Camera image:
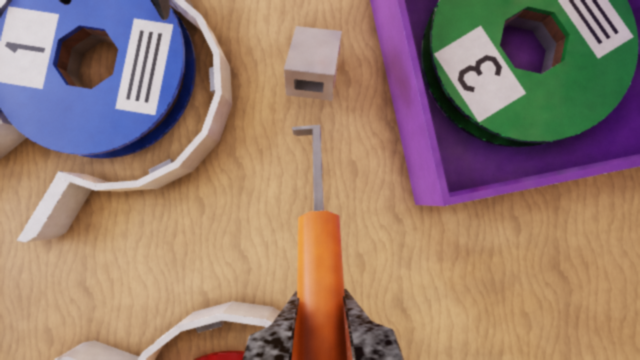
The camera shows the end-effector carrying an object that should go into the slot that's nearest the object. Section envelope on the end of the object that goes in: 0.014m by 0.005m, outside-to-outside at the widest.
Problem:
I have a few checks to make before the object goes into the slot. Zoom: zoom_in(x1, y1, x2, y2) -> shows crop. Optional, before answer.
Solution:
zoom_in(190, 70, 400, 280)
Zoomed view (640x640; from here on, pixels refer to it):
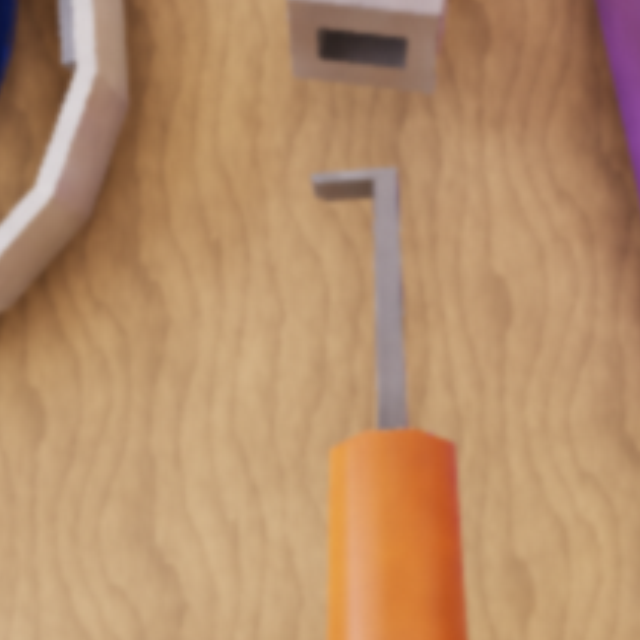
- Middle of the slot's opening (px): (361, 48)
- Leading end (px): (355, 178)
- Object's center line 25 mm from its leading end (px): (356, 306)
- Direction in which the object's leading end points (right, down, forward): [-0.03, -0.85, 0.52]
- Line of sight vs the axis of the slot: 44°
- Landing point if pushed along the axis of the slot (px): (382, 41)
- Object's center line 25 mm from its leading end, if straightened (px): (329, 305)
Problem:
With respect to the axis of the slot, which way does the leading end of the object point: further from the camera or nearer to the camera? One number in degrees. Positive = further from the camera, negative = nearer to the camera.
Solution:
2
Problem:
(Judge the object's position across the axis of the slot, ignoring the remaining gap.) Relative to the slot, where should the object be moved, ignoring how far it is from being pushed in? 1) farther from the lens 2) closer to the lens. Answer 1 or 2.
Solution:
1
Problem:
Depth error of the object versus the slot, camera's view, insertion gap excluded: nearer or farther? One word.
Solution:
nearer
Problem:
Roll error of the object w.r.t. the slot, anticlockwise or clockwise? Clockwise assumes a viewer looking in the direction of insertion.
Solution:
Anticlockwise
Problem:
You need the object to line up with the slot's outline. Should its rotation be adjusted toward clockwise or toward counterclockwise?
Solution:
It should be adjusted toward clockwise.
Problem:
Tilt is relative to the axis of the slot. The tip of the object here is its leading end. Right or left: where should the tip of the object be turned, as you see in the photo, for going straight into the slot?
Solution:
right
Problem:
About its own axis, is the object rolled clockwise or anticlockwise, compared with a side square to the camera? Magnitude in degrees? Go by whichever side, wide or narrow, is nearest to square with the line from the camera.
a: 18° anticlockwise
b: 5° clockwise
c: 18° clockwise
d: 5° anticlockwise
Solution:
d
